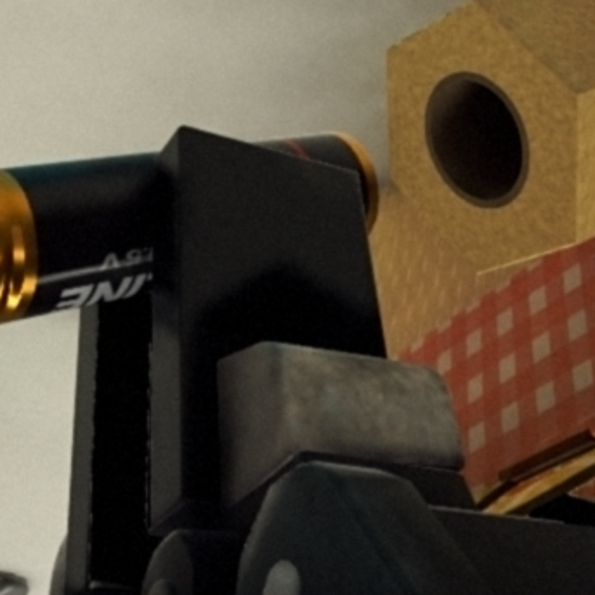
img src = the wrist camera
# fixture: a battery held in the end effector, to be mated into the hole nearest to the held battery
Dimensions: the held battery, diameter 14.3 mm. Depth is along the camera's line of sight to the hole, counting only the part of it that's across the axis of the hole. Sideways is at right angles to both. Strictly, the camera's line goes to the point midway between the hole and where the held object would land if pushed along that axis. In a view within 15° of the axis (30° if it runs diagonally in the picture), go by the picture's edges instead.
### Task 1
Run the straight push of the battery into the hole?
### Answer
No. Tilt the battery's rear end 8.1° down in the image and 4.8° away from the camera, pivoting on its leading end. Move the battery 4 mm away from the camera. Then slide it straight in.
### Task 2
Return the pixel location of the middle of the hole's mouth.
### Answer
[474, 140]
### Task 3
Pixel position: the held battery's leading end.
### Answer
[342, 189]
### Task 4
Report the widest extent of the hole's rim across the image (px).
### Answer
124 px
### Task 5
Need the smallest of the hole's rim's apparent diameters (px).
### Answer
86 px
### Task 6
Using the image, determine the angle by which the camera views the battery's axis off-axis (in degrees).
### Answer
47.6°
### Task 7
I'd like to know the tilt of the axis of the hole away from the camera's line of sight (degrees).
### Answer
44.7°
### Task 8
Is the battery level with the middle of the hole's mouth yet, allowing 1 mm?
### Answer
no
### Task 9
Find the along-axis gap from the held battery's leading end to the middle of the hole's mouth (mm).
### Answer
28 mm
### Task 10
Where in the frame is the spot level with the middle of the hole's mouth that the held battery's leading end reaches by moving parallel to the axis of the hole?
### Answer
[493, 133]
